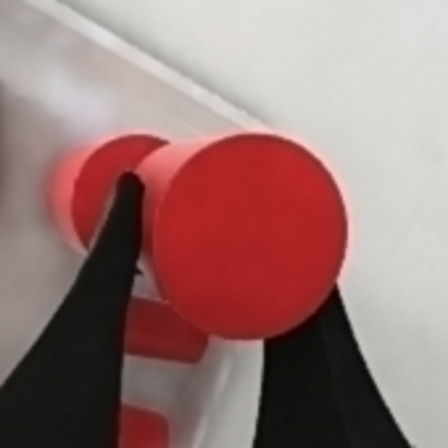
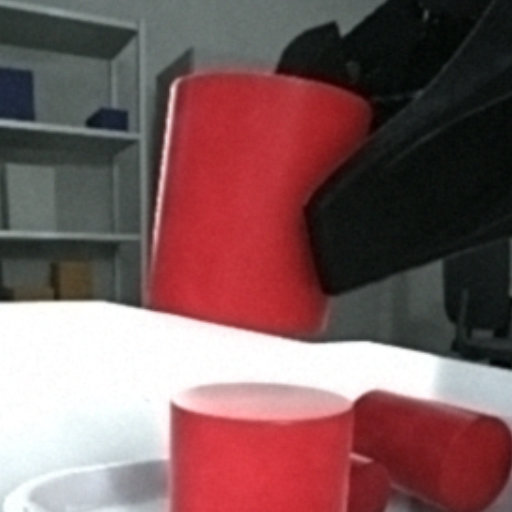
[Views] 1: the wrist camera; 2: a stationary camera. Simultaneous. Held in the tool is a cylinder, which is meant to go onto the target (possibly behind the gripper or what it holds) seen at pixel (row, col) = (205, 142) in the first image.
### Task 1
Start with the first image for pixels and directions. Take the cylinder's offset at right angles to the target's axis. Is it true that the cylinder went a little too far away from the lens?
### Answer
Yes

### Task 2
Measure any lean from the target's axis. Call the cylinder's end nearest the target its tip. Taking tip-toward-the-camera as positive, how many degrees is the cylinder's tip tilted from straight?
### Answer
-8 degrees

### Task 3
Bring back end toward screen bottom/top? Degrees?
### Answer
Toward screen top, 3°
